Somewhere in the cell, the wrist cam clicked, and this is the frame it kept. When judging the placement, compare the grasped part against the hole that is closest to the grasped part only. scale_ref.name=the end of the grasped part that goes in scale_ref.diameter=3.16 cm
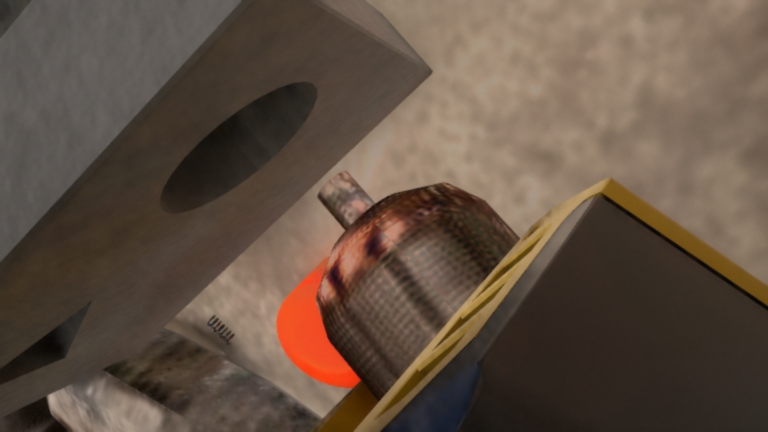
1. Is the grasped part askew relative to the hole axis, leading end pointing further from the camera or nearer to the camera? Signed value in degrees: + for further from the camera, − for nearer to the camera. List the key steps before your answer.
If it were straight, the grasped part would be seen about 80° from end-on
It's seen about 74° from end-on
Its tail end leans 80 - 74 = 6° nearer to the camera, so its leading end points further from the camera
Answer: 6
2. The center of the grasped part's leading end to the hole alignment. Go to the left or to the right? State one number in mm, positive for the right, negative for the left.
-8.0
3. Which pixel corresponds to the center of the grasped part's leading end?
(332, 184)
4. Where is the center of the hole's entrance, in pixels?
(242, 150)
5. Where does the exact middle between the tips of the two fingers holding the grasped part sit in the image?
(486, 301)
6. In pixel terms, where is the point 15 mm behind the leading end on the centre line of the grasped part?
(388, 250)
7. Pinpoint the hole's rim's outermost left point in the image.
(165, 213)
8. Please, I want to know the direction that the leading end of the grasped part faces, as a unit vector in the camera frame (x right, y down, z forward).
[-0.64, -0.74, 0.20]
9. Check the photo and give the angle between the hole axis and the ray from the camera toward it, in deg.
73 degrees
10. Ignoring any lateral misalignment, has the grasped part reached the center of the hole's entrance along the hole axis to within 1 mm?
No
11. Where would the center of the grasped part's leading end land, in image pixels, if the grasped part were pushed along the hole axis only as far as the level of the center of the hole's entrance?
(277, 120)
